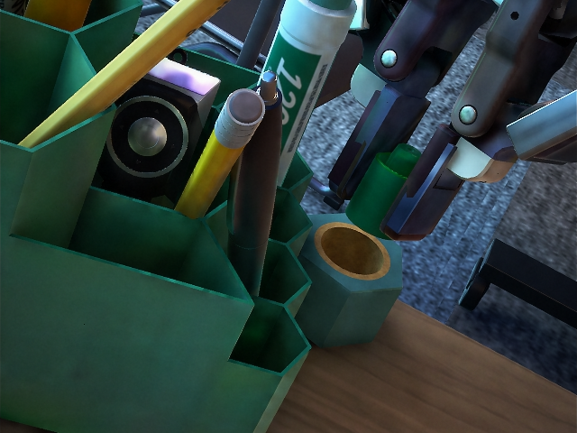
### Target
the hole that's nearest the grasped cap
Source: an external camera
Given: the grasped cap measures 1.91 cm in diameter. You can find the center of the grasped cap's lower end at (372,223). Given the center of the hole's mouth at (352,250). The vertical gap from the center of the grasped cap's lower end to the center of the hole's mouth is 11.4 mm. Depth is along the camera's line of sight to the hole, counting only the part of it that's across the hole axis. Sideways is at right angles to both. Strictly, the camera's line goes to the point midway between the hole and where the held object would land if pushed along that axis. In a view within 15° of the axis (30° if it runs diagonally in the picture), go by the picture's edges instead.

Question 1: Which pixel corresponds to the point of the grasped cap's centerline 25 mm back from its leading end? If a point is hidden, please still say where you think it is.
(408,154)
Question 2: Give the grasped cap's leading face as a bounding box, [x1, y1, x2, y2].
[344, 206, 400, 240]
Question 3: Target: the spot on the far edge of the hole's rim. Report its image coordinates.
(361,233)
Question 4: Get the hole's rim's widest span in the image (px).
68 px
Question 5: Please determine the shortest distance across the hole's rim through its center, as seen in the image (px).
40 px
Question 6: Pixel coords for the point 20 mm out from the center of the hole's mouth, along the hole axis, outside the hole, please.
(377,203)
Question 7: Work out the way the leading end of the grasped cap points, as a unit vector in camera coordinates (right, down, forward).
[-0.40, 0.83, 0.39]
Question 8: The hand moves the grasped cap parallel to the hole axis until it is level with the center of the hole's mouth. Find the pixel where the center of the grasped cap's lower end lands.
(358,249)
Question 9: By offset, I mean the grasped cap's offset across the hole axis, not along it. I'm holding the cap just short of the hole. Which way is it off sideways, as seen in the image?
Right.
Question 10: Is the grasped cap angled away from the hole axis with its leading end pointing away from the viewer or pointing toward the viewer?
toward
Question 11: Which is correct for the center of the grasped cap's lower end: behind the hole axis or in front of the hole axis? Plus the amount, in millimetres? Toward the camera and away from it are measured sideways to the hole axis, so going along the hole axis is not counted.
behind, 2.0 mm
